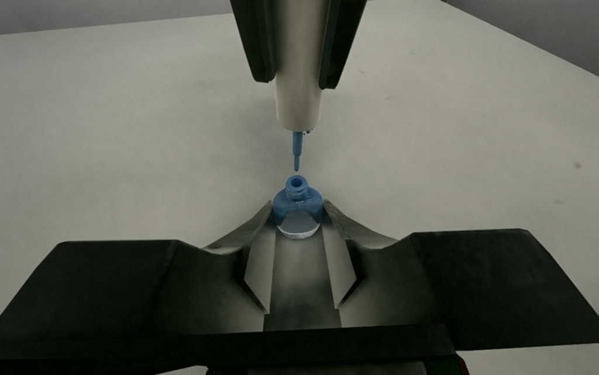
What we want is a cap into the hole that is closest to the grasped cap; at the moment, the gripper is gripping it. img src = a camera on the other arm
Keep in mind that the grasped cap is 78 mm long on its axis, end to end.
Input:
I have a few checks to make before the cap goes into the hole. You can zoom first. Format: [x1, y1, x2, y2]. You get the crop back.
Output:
[250, 110, 350, 210]
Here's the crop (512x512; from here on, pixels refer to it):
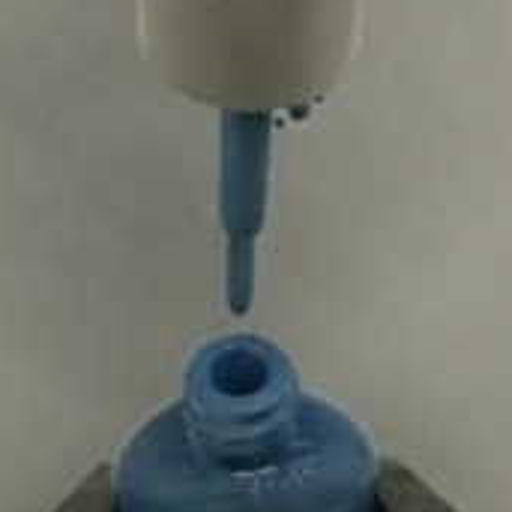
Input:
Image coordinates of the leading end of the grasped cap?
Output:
(239, 311)
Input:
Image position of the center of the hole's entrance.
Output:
(239, 371)
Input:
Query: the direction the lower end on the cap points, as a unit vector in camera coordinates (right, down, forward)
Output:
[-0.03, 0.54, 0.84]
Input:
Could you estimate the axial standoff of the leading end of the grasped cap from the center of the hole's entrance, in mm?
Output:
5.9 mm
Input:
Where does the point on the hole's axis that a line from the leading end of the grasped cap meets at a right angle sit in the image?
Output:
(238, 336)
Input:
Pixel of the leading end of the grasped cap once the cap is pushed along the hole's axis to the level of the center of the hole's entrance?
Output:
(240, 347)
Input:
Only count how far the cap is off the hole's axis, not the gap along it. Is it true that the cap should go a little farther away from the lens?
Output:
No
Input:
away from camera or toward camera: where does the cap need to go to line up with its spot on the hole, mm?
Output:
toward camera, 3.2 mm
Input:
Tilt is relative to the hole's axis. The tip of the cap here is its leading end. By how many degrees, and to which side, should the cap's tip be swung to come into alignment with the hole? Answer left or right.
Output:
2 degrees, right
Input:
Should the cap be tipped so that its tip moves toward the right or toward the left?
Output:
Its tip should move toward the right.
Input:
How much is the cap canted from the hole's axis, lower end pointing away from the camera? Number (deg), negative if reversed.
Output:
3
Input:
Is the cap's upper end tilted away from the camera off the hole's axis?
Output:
no
